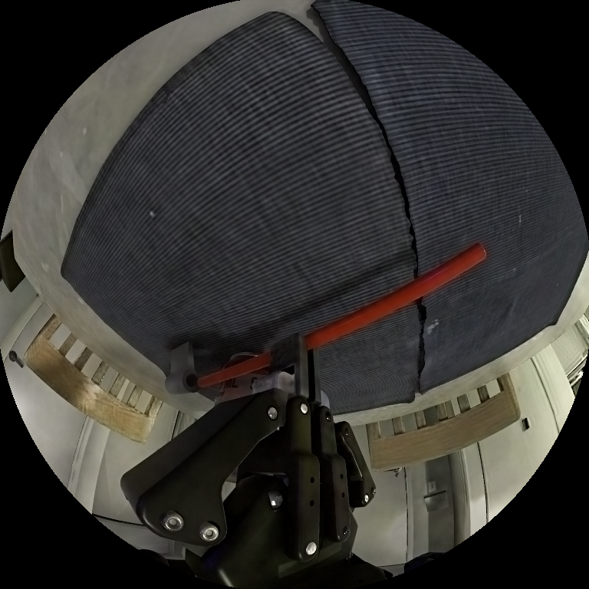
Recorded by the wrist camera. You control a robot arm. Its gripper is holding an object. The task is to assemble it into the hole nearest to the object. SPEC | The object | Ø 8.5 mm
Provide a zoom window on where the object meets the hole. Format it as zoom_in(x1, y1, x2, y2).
zoom_in(150, 320, 250, 420)
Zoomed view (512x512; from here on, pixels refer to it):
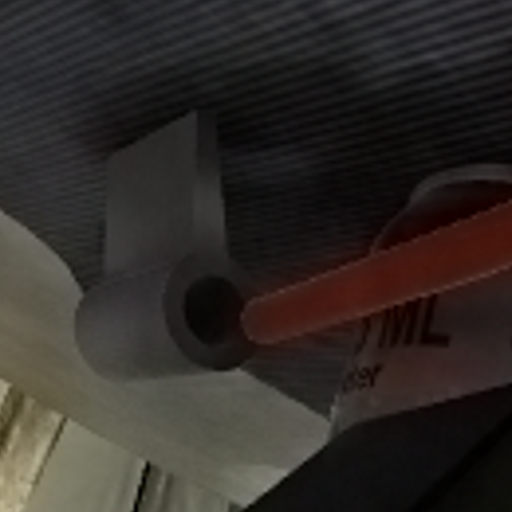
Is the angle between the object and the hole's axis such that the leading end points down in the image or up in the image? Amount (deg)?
Down, 3°
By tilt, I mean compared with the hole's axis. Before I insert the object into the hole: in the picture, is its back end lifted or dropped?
Lifted
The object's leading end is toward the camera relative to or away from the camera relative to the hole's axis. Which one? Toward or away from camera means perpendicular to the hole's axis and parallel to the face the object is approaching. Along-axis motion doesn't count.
Away
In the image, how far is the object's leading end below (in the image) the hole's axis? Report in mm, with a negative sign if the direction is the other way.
3.9
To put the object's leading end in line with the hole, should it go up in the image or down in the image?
Up
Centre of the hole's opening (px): (215, 311)
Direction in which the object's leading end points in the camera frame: [-0.78, 0.46, 0.43]
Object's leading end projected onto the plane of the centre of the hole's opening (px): (230, 328)
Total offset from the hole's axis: 4.5 mm
